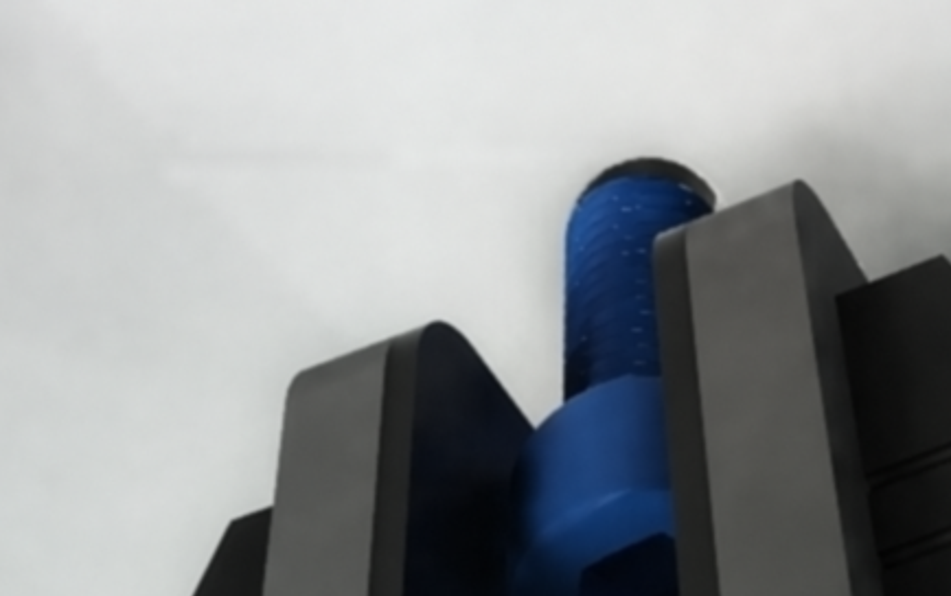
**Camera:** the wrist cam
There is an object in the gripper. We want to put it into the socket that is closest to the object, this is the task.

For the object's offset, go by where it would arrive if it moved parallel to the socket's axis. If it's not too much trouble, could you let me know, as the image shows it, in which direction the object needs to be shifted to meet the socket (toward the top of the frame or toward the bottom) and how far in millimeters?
Toward the bottom of the frame, 3.1 mm
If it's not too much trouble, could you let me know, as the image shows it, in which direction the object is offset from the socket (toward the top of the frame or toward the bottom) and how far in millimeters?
Toward the top of the frame, 3.1 mm
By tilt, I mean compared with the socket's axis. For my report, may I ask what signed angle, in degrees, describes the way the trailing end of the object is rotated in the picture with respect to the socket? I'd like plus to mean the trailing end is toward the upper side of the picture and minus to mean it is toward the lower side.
-21°
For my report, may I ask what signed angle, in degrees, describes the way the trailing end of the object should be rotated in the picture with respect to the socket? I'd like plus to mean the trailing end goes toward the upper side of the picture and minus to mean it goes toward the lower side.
+21°
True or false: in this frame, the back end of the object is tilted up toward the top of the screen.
False
